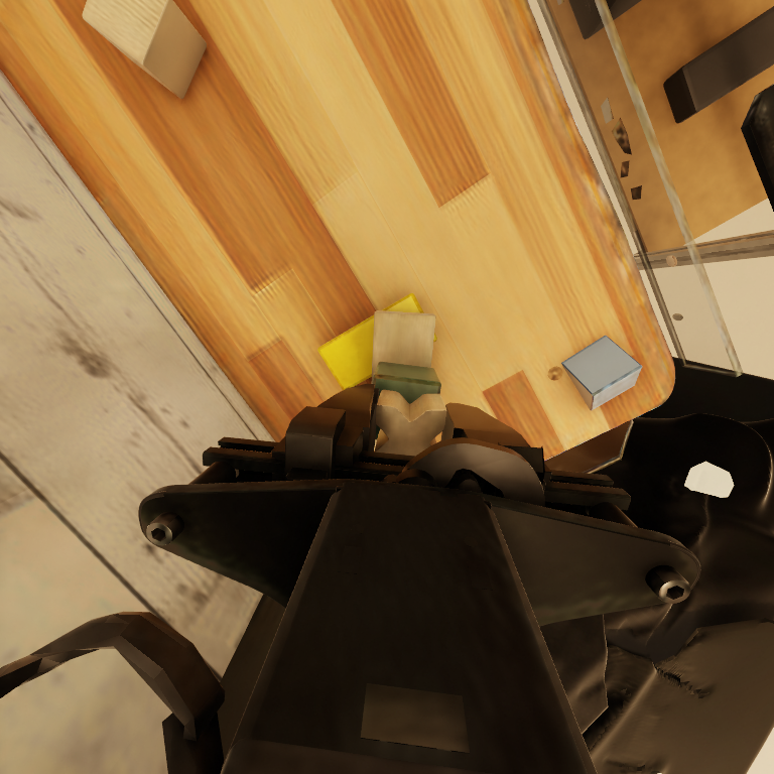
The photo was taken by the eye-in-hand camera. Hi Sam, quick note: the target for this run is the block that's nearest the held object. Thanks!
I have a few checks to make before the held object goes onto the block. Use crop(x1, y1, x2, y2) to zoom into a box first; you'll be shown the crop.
crop(330, 330, 490, 490)
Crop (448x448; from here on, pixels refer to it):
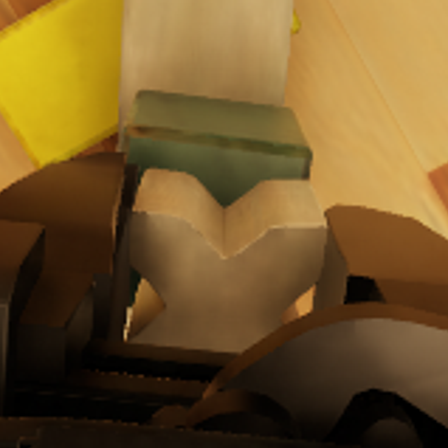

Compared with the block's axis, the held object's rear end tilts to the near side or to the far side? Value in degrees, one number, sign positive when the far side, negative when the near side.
-3.8

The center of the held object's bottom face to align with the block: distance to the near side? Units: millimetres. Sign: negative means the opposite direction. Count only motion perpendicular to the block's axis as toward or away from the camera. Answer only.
2.2

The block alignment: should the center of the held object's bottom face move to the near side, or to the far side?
Near side

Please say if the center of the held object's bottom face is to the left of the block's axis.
No

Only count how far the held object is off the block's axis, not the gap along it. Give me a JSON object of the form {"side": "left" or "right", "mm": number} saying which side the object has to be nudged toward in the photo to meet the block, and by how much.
{"side": "left", "mm": 2.2}

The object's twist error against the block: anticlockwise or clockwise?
The twist error is anticlockwise.

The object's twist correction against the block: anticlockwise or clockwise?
The twist correction is clockwise.
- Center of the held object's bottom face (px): (219, 252)
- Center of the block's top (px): (205, 231)
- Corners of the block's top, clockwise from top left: (121, 124), (316, 149), (284, 332), (101, 308)
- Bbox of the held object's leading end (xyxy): [132, 164, 311, 338]
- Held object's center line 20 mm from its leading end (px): (220, 300)
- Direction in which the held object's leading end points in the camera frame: [0.06, -0.21, 0.98]
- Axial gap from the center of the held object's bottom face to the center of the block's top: 3.2 mm
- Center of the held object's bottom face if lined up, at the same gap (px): (205, 238)
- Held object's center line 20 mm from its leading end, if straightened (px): (221, 309)
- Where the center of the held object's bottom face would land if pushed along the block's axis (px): (219, 244)
